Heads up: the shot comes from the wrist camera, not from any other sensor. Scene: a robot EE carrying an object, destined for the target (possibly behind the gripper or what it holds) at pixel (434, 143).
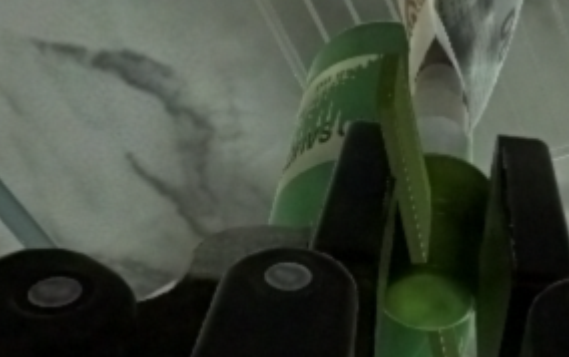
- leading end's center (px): (433, 190)
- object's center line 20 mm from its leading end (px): (426, 300)
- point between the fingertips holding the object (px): (436, 196)
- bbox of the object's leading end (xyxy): [374, 145, 494, 231]
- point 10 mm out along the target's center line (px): (431, 185)
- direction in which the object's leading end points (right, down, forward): [0.07, -0.71, 0.70]
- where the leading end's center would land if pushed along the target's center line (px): (435, 156)
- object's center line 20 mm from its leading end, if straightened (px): (428, 290)
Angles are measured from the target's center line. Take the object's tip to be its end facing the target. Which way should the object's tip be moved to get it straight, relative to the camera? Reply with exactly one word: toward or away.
away
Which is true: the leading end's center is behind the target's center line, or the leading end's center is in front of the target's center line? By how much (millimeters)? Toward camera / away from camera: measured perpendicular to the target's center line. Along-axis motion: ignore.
behind, 2 mm
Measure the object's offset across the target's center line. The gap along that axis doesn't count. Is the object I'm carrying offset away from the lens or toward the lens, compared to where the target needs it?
It's offset away from the lens.
